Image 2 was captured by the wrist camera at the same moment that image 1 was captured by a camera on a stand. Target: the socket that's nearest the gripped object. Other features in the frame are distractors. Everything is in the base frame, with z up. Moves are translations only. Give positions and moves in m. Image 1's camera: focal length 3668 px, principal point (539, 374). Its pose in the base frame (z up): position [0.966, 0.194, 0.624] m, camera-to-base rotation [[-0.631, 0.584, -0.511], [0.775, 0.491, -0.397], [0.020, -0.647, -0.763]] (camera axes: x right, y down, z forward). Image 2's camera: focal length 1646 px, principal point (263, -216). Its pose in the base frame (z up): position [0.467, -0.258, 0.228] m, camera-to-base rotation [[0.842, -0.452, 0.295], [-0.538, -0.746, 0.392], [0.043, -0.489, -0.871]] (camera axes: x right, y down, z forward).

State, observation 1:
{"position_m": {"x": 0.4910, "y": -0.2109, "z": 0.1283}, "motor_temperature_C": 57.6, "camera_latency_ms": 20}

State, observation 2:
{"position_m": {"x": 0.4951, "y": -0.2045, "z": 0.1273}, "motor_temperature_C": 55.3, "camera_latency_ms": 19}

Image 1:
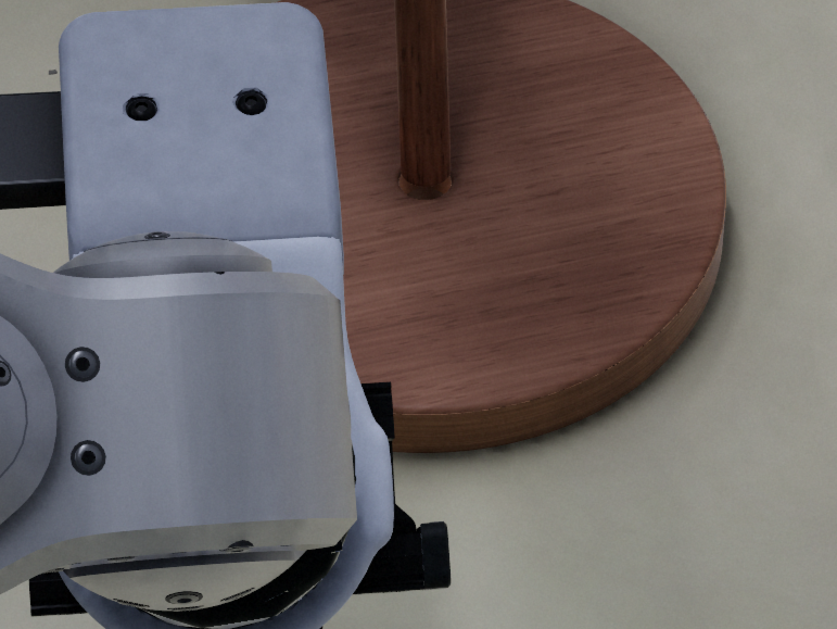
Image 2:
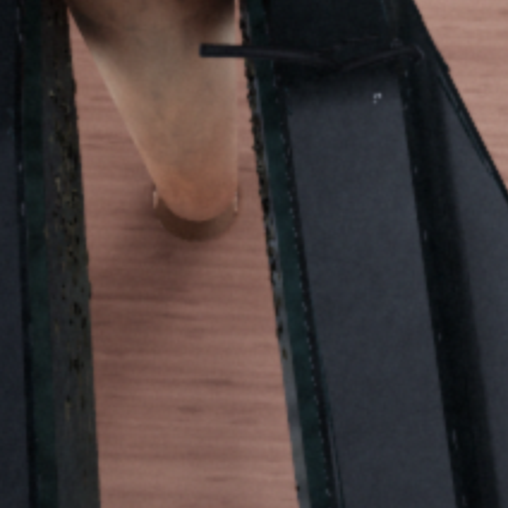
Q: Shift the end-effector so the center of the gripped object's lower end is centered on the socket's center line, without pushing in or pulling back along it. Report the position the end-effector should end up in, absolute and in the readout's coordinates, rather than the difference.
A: {"x": 0.4939, "y": -0.2057, "z": 0.1273}
